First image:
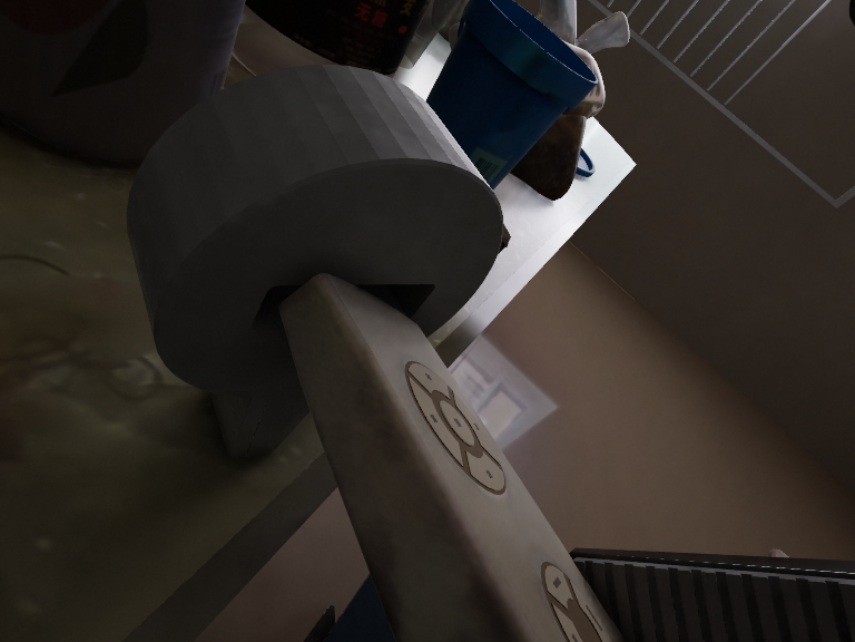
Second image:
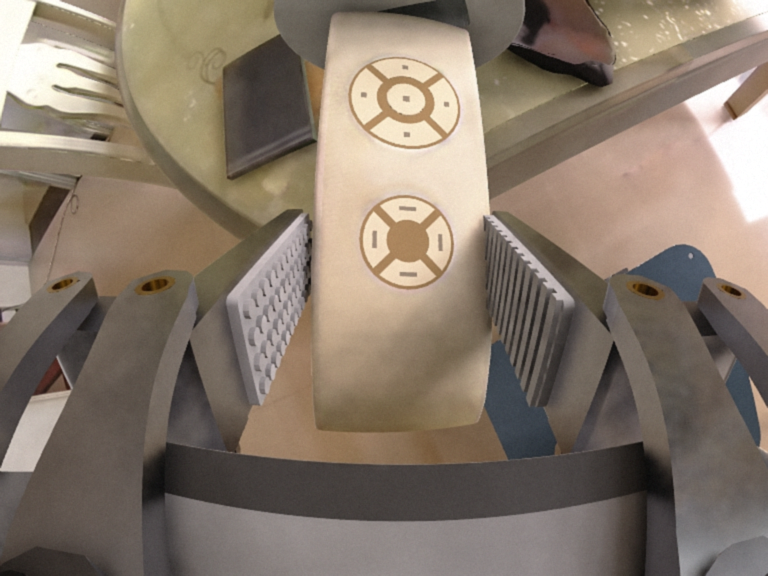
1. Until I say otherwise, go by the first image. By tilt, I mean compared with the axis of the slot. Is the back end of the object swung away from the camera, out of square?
No

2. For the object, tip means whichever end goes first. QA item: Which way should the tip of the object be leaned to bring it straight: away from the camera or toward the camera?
The tip should be leaned 1.9° toward the camera.

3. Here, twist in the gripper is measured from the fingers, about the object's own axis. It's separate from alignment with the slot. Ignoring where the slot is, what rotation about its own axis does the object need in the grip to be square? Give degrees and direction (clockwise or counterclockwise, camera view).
10.4° counterclockwise

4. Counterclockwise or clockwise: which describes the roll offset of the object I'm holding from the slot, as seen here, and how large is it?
Clockwise, 28.3°.

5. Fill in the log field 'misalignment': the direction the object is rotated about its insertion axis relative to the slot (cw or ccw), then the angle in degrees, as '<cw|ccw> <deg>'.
cw 28.3
